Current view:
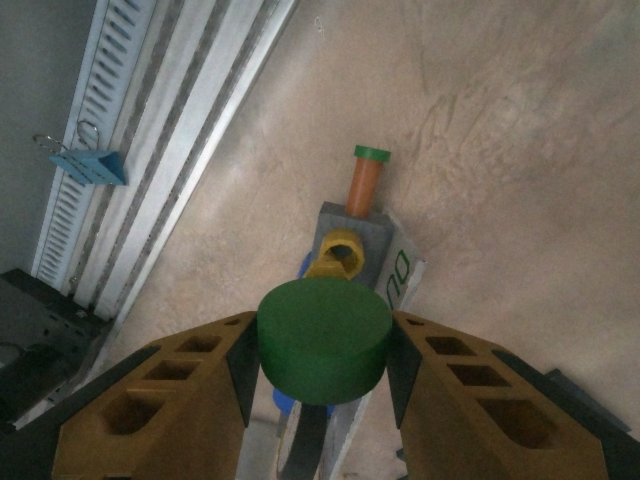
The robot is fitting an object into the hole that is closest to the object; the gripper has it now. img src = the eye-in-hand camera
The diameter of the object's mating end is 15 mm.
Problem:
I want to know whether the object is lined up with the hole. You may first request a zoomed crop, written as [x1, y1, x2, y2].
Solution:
[270, 220, 400, 350]
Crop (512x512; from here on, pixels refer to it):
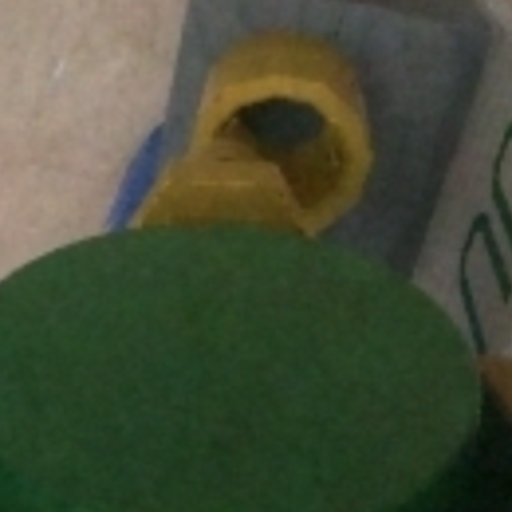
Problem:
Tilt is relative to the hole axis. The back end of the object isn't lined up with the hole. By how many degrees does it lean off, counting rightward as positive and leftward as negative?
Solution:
+3°
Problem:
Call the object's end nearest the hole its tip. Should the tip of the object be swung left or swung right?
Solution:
It should be swung right.
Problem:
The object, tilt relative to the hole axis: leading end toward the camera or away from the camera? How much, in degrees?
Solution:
5 degrees away
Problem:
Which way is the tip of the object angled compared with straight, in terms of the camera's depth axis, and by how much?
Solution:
Away from the camera, 5°
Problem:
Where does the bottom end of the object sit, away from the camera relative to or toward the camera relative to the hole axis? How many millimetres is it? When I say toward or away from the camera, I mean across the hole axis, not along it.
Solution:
2.6 mm away
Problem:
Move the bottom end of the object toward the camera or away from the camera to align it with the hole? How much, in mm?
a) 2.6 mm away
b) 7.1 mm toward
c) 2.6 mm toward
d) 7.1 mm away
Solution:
c
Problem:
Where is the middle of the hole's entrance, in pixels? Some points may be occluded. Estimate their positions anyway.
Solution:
[278, 159]
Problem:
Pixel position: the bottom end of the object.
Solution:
[223, 178]
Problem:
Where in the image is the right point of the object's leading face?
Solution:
[268, 183]
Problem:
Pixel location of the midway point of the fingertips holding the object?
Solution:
[211, 392]
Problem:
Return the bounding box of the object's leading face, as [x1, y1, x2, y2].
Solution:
[178, 136, 268, 219]
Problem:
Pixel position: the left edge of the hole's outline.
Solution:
[211, 151]
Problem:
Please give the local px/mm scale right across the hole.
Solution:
6.2
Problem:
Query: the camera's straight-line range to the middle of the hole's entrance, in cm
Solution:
14.7 cm
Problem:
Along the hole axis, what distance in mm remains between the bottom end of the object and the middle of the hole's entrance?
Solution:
3.9 mm
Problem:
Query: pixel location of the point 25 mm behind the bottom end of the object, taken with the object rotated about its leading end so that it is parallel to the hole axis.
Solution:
[207, 266]
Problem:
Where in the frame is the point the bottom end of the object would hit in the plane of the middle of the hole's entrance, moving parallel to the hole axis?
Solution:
[225, 167]
